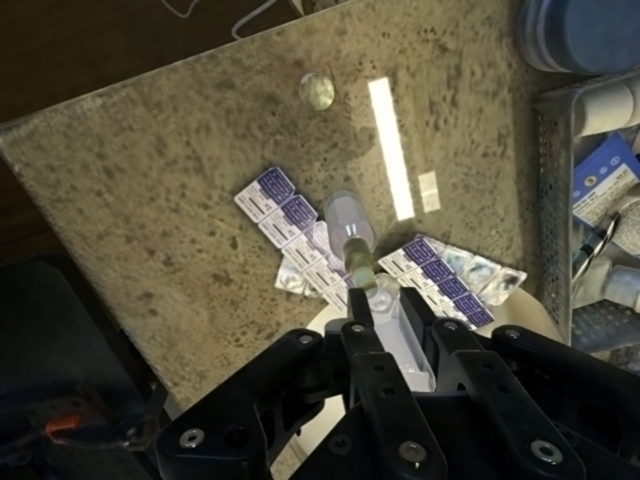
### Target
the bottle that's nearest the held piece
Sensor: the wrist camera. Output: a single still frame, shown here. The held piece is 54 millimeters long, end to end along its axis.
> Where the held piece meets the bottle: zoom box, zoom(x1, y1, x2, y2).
zoom(310, 240, 470, 400)
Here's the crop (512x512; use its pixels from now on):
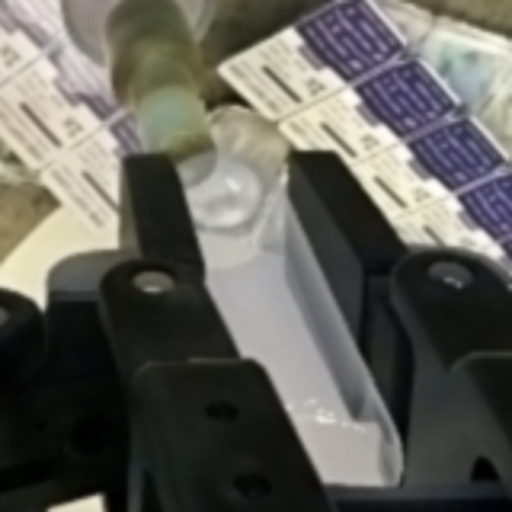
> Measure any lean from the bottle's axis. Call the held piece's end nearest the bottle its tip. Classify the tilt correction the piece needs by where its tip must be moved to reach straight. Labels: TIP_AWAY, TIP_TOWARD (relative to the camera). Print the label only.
TIP_TOWARD
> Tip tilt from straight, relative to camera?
4.7° away from the camera.
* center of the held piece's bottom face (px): (217, 211)
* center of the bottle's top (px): (183, 163)
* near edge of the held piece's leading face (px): (200, 152)
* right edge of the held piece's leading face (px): (285, 191)
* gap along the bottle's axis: 17.4 mm
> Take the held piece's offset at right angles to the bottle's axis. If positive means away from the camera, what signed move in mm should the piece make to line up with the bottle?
+2.0 mm
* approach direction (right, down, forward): [-0.04, -0.43, 0.90]
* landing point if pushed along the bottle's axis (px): (198, 148)
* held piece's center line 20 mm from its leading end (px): (245, 287)
